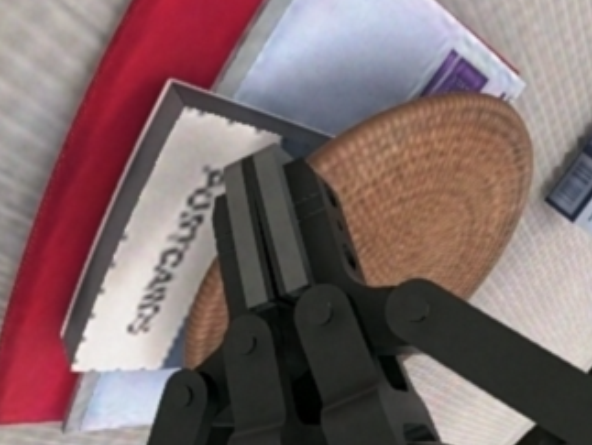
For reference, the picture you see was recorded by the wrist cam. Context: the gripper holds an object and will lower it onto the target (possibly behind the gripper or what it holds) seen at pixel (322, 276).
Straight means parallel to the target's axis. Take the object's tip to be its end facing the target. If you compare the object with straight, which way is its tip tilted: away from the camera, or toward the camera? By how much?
Toward the camera, 3 degrees
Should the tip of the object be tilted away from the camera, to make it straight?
Yes
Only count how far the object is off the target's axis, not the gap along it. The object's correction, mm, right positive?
-16.0 mm
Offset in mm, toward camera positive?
-8.8 mm
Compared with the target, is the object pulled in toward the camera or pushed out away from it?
Pushed out
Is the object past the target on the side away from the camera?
Yes
